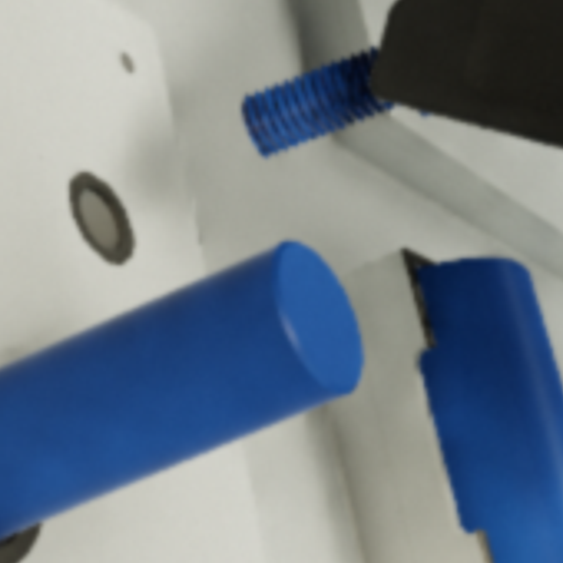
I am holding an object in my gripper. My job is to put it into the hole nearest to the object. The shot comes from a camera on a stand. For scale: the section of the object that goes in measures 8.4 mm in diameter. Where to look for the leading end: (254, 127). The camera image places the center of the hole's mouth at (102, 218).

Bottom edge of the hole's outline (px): (117, 249)
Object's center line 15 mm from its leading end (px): (366, 83)
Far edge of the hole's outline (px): (117, 211)
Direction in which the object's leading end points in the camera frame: [-0.93, 0.36, 0.03]
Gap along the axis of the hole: 23.7 mm
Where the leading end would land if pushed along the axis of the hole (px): (95, 200)
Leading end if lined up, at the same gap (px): (262, 145)
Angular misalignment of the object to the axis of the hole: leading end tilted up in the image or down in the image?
Up
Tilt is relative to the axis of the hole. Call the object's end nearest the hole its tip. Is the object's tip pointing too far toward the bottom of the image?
No
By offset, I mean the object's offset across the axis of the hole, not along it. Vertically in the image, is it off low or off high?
High
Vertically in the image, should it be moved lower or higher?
Lower
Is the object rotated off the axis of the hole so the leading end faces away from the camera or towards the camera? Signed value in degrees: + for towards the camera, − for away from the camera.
8
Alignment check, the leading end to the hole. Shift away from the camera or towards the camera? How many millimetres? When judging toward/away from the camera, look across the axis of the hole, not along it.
Towards, 0.5 mm
